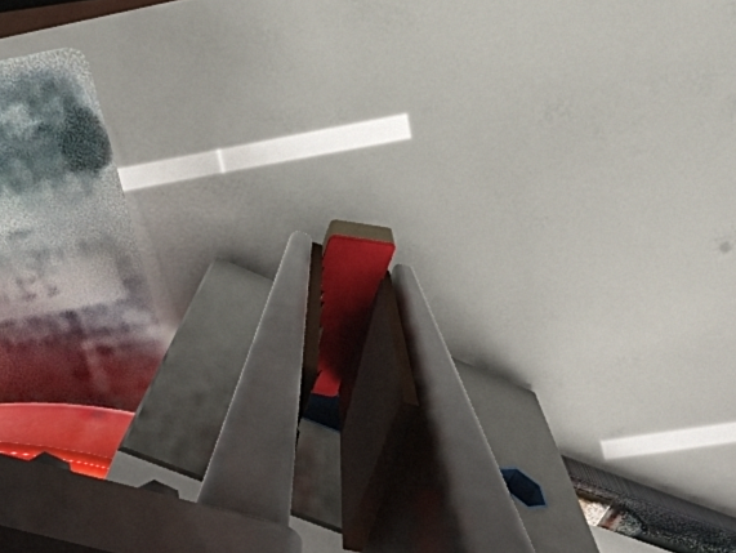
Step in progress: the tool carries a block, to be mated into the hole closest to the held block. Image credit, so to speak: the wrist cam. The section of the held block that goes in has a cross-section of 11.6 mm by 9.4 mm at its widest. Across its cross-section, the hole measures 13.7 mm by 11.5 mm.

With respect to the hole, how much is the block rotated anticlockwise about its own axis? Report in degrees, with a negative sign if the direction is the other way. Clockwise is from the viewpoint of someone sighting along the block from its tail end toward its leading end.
1.5
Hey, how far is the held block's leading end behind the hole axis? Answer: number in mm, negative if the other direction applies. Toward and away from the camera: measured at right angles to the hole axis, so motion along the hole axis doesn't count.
-2.7
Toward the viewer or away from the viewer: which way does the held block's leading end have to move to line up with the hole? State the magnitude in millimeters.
away, 2.7 mm
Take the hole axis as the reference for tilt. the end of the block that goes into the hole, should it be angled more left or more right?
left
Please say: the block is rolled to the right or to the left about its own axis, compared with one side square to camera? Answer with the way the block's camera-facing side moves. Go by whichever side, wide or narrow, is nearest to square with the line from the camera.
right
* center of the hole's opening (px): (320, 406)
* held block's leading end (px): (307, 380)
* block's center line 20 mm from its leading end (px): (338, 293)
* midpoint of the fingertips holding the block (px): (332, 312)
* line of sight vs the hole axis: 56.9°
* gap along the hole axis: 5.4 mm
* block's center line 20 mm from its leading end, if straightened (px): (350, 299)
